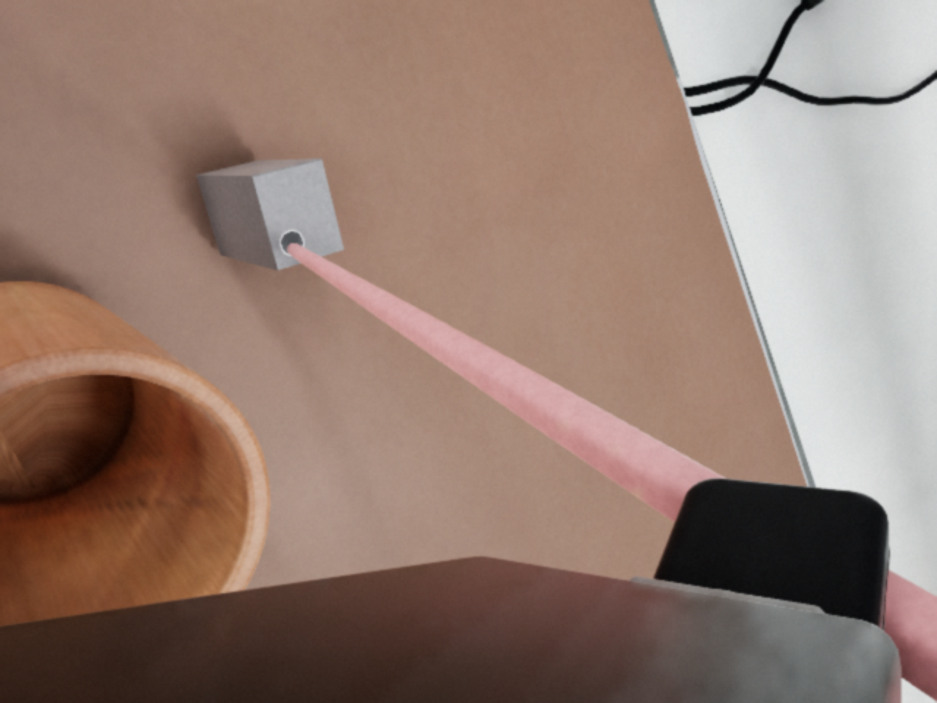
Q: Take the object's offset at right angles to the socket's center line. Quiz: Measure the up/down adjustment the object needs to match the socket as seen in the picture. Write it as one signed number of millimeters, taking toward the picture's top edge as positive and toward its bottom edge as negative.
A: +2 mm
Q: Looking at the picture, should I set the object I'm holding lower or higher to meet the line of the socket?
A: higher
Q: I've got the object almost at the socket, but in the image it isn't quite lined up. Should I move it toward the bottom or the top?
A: top
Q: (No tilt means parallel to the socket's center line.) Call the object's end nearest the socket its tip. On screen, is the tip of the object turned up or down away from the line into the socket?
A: up
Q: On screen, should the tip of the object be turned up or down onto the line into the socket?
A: down
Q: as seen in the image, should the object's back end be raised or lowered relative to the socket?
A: it should be raised.
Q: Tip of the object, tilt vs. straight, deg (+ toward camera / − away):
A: -4°
